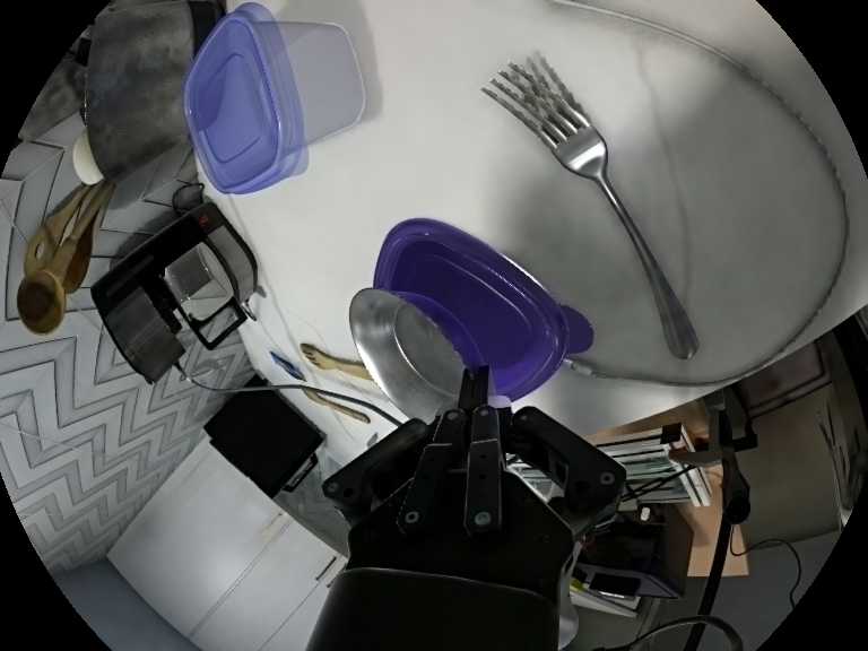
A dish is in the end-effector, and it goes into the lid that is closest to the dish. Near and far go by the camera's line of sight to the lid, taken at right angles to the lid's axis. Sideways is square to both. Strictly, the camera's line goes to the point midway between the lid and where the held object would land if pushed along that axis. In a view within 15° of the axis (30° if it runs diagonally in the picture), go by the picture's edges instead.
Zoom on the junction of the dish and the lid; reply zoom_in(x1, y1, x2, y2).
zoom_in(270, 160, 620, 510)
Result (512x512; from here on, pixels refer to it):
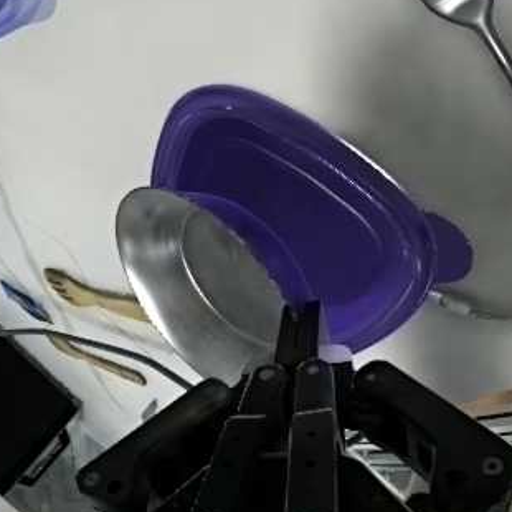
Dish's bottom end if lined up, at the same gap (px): (238, 285)
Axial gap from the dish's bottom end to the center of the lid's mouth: 26.1 mm
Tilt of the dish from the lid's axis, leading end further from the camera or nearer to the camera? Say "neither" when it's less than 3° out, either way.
neither
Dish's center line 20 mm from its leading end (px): (214, 301)
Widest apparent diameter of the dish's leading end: 188 px
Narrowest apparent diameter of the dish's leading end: 99 px
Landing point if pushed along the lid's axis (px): (266, 247)
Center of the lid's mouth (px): (263, 253)
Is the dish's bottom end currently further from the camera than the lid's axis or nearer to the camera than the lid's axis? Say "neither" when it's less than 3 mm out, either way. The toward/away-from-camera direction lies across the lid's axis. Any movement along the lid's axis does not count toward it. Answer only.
Nearer
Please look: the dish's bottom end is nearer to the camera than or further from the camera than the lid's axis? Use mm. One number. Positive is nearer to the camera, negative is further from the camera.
6.4
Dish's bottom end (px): (241, 279)
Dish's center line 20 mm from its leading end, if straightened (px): (219, 306)
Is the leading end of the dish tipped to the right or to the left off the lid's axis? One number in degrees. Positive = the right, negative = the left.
11
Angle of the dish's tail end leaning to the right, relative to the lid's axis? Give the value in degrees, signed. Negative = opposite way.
-11
